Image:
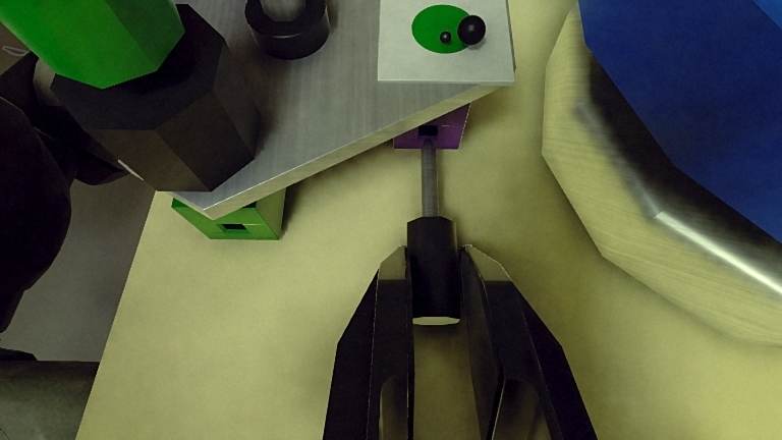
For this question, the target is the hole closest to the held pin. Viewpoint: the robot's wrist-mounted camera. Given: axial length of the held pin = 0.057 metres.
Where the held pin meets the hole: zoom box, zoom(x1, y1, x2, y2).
zoom(360, 80, 490, 210)
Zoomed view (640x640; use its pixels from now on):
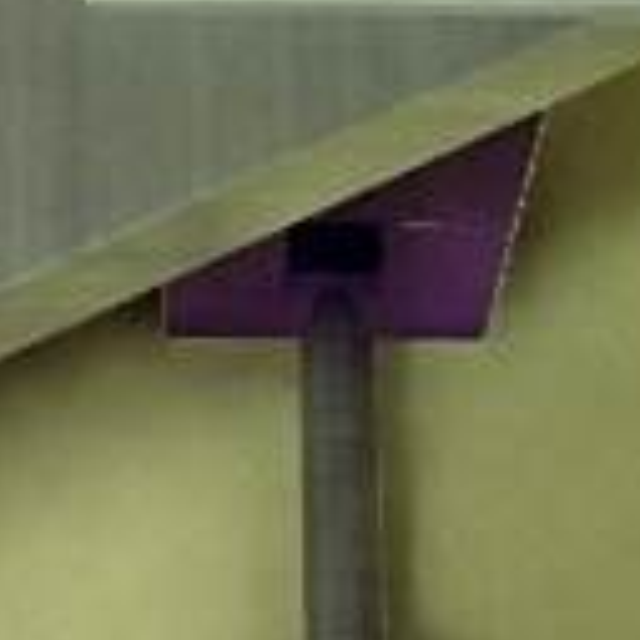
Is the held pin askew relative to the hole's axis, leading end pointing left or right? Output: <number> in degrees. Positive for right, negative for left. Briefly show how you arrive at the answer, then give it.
Leading end at (335, 293)
20 mm back along its center line: (343, 574)
If it were straight, that would be at (338, 573)
The difference has a component of 4.6 px right
At about 16.46 px/mm, that's 4.6 / 16.46 = 0.3 mm
Its back end leans asin(0.3 / 20) = 1° that way, so its leading end points left
=> -1
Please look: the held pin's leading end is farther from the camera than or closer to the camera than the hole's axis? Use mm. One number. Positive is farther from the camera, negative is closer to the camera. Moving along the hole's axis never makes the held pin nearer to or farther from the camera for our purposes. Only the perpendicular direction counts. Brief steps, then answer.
Leading end at (335, 293), hole at (335, 255)
Gap along the axis ≈ 1.6 mm
Pushed straight in, it lands at (334, 273)
Its miss has a component of 17.4 px farther from the camera
Scale that way ≈ 8.77 px/mm
Offset = 17.4 / 8.77 = 2.0 mm
=> 2.0
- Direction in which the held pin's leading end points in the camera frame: [0.01, -0.93, 0.38]
